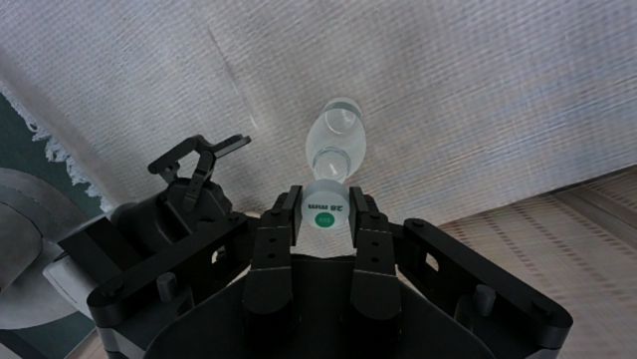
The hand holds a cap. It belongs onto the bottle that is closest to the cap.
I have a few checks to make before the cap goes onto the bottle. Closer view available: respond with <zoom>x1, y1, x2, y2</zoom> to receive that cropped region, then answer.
<zoom>270, 130, 380, 240</zoom>
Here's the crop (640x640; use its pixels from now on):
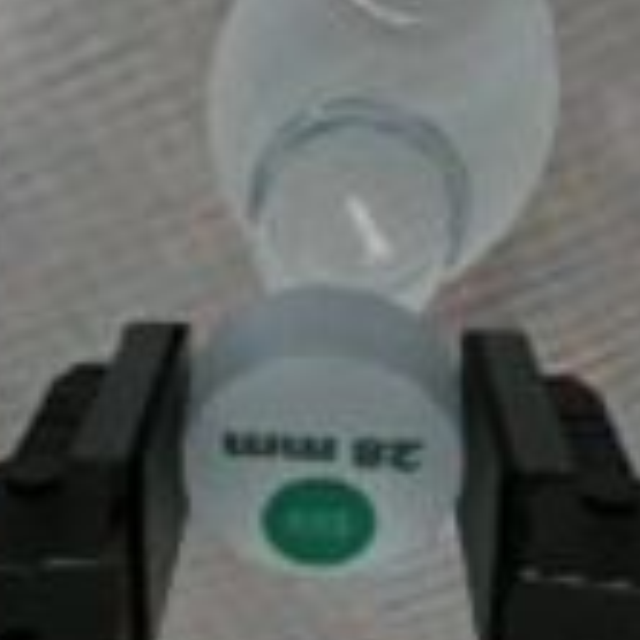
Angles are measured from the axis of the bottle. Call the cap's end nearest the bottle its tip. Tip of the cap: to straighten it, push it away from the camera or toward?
Away
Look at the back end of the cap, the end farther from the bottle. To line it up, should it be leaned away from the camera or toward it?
Toward it
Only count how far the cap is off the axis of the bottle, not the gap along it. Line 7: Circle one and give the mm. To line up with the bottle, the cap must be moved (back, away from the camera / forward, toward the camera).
Forward, toward the camera, 4.8 mm
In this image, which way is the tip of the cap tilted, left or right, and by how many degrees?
Left, 5.8 degrees
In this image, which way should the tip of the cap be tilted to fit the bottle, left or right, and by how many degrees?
Right, 5.8 degrees
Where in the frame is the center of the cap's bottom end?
[323, 399]
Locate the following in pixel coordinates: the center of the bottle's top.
[349, 249]
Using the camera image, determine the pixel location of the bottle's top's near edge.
[369, 157]
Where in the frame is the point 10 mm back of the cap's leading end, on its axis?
[322, 453]
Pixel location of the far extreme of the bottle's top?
[331, 336]
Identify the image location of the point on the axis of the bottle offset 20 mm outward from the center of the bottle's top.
[336, 310]
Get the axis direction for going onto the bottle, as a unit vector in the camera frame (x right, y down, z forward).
[0.12, -0.40, 0.91]
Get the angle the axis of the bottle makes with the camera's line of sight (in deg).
22.3
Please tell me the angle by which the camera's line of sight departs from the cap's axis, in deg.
34.9
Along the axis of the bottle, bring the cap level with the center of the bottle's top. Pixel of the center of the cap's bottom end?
[348, 282]
